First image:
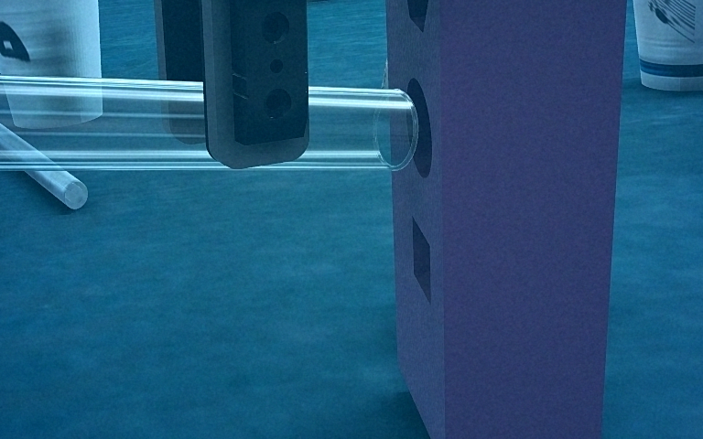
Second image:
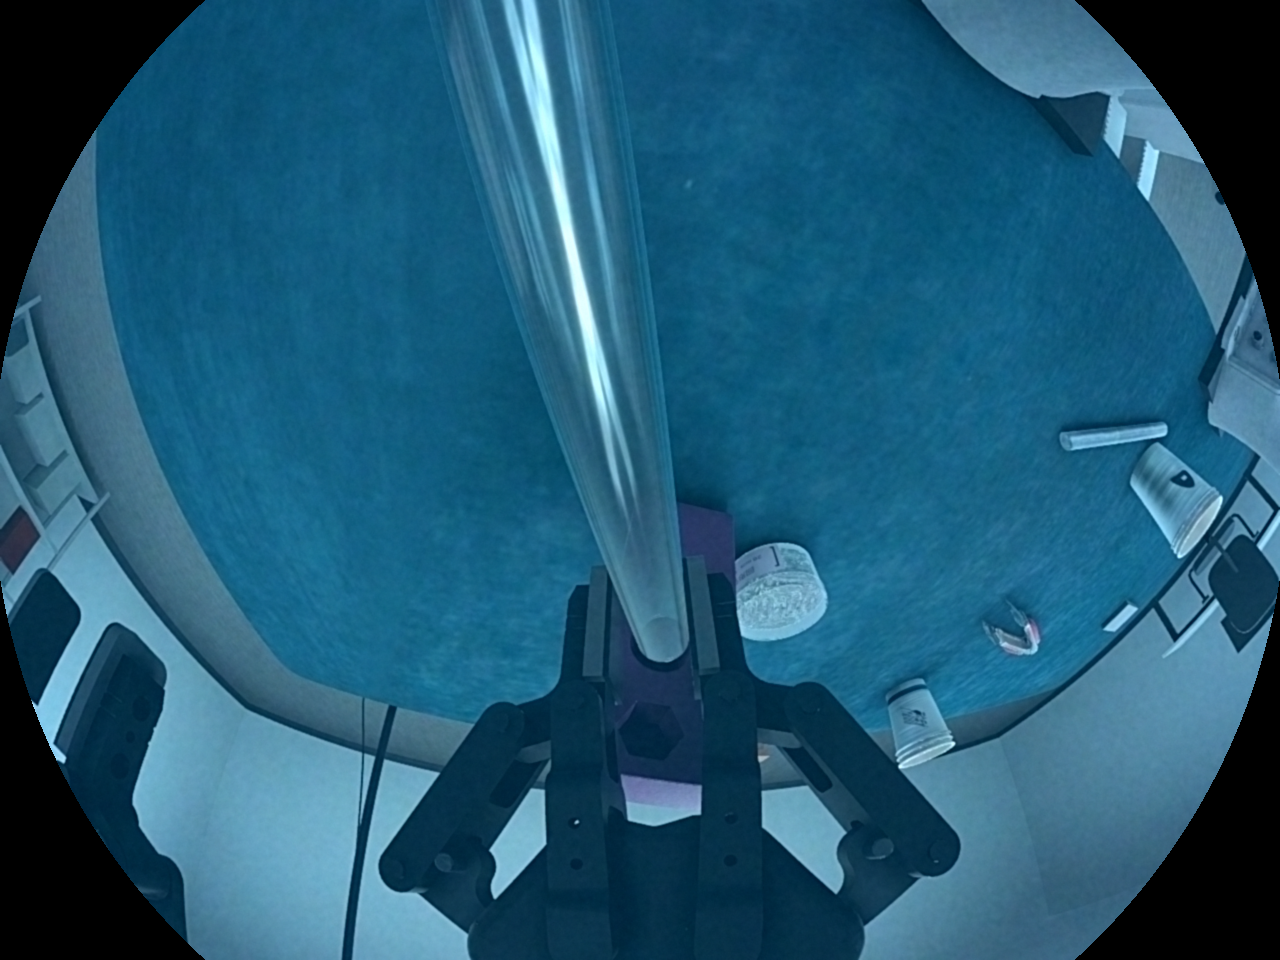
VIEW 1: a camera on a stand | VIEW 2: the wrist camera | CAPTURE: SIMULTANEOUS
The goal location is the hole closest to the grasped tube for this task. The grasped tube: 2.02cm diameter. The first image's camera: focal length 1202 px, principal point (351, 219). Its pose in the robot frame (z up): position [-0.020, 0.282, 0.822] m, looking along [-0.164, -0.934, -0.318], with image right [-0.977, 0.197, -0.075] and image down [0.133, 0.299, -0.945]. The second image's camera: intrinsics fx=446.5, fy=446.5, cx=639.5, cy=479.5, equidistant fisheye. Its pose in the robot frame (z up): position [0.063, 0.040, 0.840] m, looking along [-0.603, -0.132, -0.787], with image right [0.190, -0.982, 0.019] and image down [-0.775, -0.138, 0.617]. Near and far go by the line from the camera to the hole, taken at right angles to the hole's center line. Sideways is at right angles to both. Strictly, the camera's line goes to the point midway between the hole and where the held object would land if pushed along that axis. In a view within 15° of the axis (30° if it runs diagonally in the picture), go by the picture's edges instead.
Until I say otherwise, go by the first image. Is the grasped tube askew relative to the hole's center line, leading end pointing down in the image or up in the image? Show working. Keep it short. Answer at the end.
Leading end at (396, 130)
50 mm back along its center line: (210, 126)
If it were straight, that would be at (194, 155)
The difference has a component of 25.7 px up in the image
At about 4.3 px/mm, that's 25.7 / 4.3 = 6.0 mm
Its rear end leans asin(6.0 / 50) = 7° that way, so its leading end points down in the image
Answer: Down
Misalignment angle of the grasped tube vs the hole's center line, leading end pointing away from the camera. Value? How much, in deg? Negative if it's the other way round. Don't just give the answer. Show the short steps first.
If it were straight, the grasped tube would be seen about 78° from end-on
It's seen about 57° from end-on
Its rear end leans 78 - 57 = 21° towards the camera, so its leading end points away from the camera
Answer: 21
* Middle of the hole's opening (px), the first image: (418, 128)
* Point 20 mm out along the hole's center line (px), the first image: (339, 138)
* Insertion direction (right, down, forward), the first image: [0.98, -0.13, 0.16]
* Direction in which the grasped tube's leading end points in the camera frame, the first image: [0.86, -0.02, 0.51]
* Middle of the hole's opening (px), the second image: (660, 644)
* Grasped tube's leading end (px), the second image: (663, 638)
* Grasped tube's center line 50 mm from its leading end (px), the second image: (649, 581)
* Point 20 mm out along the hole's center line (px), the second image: (673, 617)
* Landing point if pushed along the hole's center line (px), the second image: (659, 645)
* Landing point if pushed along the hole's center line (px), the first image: (418, 127)
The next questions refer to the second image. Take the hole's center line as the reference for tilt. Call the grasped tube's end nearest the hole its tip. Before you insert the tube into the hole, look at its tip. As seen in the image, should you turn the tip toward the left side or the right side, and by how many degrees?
The left side, 12 degrees
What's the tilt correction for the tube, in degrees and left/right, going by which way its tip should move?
12° left
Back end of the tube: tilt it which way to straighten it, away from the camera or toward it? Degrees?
Away from the camera, 19°
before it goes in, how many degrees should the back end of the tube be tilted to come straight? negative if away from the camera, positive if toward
-19°
